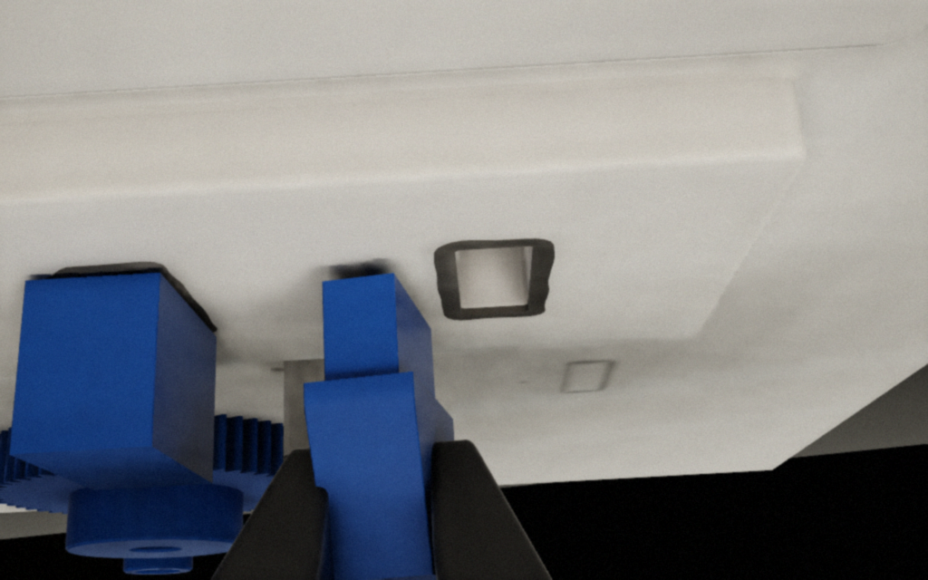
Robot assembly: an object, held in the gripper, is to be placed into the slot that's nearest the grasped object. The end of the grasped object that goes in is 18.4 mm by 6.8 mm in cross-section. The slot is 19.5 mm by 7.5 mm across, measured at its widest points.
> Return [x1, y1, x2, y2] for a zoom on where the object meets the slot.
[130, 100, 610, 580]
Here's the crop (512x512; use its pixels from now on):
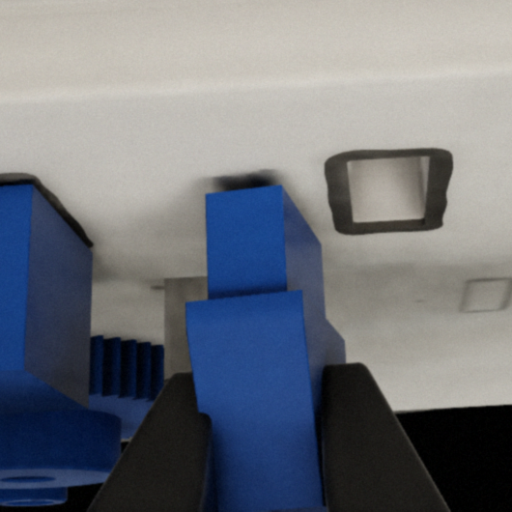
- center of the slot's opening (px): [389, 195]
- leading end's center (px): [267, 221]
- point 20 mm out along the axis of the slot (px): [402, 407]
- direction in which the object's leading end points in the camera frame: [-0.07, -0.94, 0.32]
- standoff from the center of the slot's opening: 2.1 mm
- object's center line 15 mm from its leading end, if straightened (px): [271, 380]
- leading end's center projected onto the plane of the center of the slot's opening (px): [267, 200]

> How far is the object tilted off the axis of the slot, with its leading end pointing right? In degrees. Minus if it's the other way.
-1

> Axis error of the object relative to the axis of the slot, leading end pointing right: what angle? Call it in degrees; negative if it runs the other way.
-1

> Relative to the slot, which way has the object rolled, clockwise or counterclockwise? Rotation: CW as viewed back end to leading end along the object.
counterclockwise

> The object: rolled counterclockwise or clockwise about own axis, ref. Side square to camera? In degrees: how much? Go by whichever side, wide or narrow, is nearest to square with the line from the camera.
12 deg counterclockwise

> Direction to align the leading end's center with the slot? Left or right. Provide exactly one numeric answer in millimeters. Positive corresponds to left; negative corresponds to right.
-11.5

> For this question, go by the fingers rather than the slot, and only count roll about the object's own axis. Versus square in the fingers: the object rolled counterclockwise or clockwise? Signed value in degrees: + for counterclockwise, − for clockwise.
+9

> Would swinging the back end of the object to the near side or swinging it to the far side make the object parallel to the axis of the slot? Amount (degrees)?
0 deg

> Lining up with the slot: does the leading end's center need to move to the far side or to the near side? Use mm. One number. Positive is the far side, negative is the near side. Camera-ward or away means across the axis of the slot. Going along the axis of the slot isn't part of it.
+0.4
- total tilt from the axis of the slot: 1 deg
